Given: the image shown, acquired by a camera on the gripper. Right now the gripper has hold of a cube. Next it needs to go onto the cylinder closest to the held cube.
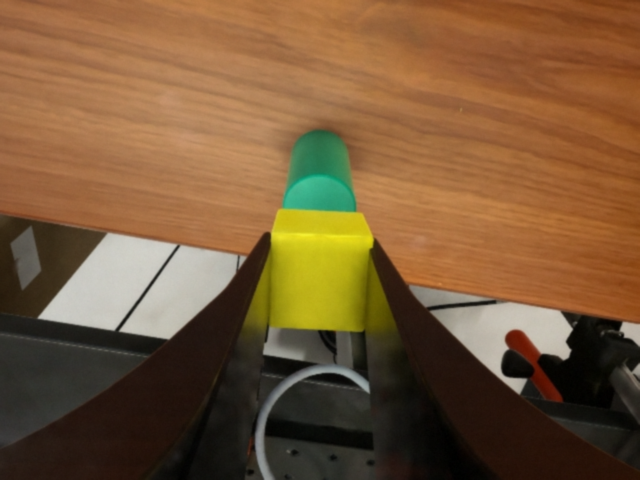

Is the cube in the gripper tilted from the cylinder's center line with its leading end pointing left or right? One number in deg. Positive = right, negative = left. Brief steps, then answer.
Leading end at (318, 252)
20 mm back along its center line: (318, 273)
If it were straight, that would be at (317, 285)
The difference has a component of 0.4 px right
At about 3.26 px/mm, that's 0.4 / 3.26 = 0.1 mm
Its tail end leans asin(0.1 / 20) = 0° that way
Answer: 0
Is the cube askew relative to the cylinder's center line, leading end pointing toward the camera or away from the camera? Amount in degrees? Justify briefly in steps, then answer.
If it were straight, the cube would be seen about 31° from end-on
It's seen about 19° from end-on
Its tail end leans 31 - 19 = 12° toward the camera, so its leading end points away from the camera
Answer: Away, 12°
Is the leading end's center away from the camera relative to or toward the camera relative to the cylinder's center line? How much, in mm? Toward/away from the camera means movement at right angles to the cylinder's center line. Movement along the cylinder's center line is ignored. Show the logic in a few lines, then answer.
Leading end at (318, 252), cylinder at (319, 209)
Gap along the axis ≈ 28.7 mm
Pushed straight on, it lands at (318, 214)
Its miss has a component of 5.5 px away from the camera
Scale that way ≈ 2.26 px/mm
Offset = 5.5 / 2.26 = 2.4 mm
Answer: Away, 2.4 mm
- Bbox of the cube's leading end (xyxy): [275, 207, 363, 294]
